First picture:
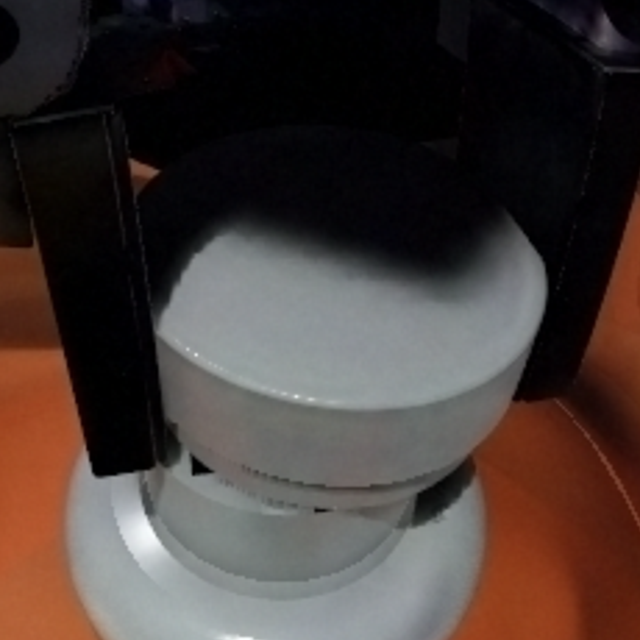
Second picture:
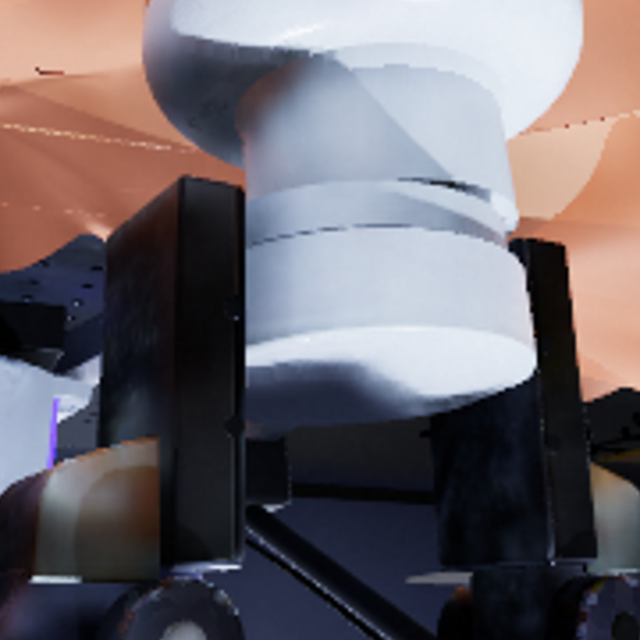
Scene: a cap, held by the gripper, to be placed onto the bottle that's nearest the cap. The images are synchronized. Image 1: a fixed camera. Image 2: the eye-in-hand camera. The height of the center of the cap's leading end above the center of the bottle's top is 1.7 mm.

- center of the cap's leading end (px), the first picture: (323, 358)
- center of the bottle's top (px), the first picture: (282, 382)
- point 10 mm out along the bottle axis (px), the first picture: (284, 314)
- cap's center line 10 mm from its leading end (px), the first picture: (330, 287)
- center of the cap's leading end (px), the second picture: (349, 246)
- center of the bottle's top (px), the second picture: (383, 235)
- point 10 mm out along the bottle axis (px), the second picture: (392, 315)
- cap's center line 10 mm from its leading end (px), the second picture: (355, 328)
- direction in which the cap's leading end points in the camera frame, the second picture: [-0.08, -0.90, 0.42]
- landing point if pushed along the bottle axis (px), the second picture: (347, 233)
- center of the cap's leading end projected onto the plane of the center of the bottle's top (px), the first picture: (322, 369)
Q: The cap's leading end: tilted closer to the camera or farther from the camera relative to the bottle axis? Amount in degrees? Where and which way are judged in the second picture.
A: 1° farther
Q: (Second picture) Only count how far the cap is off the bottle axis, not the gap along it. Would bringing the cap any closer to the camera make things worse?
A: Yes
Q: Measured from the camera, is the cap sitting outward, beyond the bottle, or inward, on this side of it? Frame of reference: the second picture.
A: Inward
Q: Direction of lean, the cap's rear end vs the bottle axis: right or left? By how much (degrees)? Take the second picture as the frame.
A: 1° left
